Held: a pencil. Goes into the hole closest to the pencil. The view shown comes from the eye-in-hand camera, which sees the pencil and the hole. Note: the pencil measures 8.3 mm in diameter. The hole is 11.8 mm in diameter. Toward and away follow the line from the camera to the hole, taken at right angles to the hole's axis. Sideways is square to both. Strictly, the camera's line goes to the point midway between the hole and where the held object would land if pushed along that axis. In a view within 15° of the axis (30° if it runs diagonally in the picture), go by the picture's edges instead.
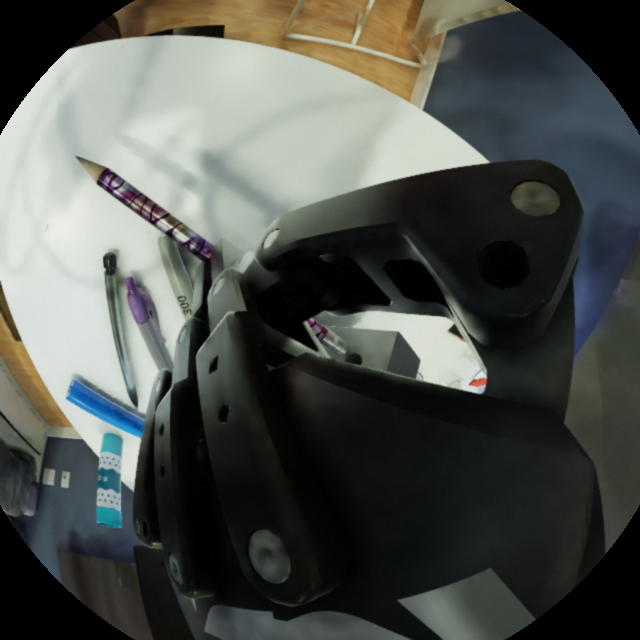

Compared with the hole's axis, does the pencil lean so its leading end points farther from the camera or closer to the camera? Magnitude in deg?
6.8 degrees closer
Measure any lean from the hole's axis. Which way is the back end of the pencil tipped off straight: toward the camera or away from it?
The back end is tipped away from the camera.
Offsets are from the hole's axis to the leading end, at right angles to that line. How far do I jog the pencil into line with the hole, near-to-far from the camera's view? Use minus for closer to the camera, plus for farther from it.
-8.5 mm
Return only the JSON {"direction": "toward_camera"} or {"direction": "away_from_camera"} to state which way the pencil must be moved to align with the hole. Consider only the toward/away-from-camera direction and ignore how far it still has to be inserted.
{"direction": "toward_camera"}
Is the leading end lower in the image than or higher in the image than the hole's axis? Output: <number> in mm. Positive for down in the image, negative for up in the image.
-3.1
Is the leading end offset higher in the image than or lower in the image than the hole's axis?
Higher
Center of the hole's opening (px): (352, 362)
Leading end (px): (343, 349)
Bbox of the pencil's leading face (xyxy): [338, 342, 349, 355]
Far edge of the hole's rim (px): (346, 357)
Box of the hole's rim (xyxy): [343, 353, 362, 372]
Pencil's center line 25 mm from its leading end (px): (313, 328)
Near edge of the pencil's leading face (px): (347, 352)
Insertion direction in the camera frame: [0.58, 0.48, 0.65]
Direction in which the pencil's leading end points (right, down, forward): [0.66, 0.49, 0.56]
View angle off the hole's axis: 37.4 degrees
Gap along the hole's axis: 3.3 mm
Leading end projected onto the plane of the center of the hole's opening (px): (346, 351)
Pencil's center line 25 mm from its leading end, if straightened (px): (317, 329)
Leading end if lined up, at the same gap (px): (349, 360)
